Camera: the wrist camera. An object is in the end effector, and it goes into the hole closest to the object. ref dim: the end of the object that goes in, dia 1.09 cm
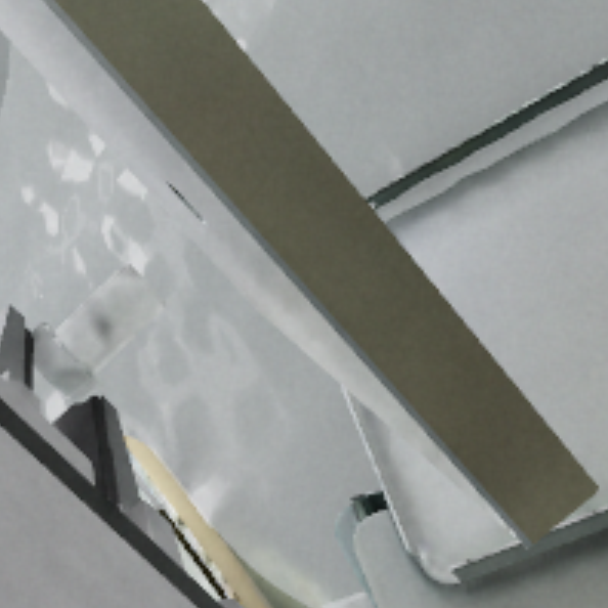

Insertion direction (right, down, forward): [0.72, -0.68, -0.16]
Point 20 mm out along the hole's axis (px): (109, 280)
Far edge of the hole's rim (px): (187, 205)
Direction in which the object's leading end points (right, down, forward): [0.72, -0.68, -0.12]
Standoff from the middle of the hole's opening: 15.0 mm
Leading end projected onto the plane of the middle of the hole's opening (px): (208, 224)
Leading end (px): (148, 283)
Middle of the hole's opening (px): (188, 204)
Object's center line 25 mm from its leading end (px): (49, 376)
